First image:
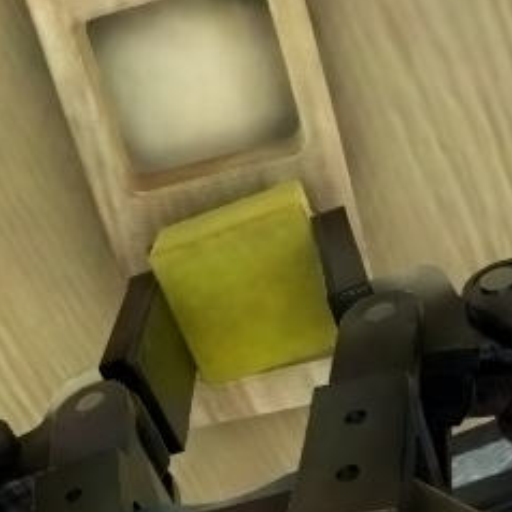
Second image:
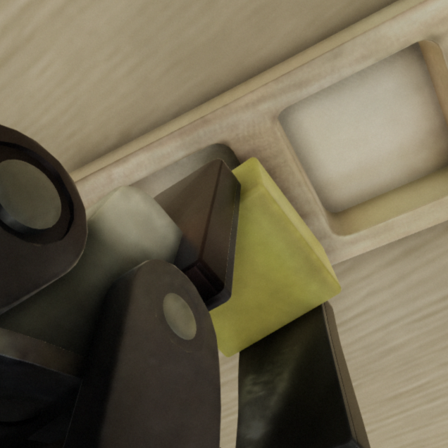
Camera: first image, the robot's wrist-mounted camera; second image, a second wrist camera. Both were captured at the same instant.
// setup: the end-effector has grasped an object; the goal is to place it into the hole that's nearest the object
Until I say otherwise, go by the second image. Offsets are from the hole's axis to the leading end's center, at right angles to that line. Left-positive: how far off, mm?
-10.5 mm
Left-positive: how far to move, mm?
10.5 mm
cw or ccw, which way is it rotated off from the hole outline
ccw
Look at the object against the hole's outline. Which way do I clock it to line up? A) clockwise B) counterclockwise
A
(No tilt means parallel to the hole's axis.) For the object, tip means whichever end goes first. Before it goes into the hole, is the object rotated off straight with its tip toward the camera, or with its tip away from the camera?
It's rotated with its tip away from the camera.
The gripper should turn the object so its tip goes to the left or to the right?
So the tip goes to the right.
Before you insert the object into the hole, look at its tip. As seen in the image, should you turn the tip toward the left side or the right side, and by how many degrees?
The right side, 4 degrees
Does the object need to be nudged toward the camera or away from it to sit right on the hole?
Away from it
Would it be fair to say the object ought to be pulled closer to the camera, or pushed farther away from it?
pushed
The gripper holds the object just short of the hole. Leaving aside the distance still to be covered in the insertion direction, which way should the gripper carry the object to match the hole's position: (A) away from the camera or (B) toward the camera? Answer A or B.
A
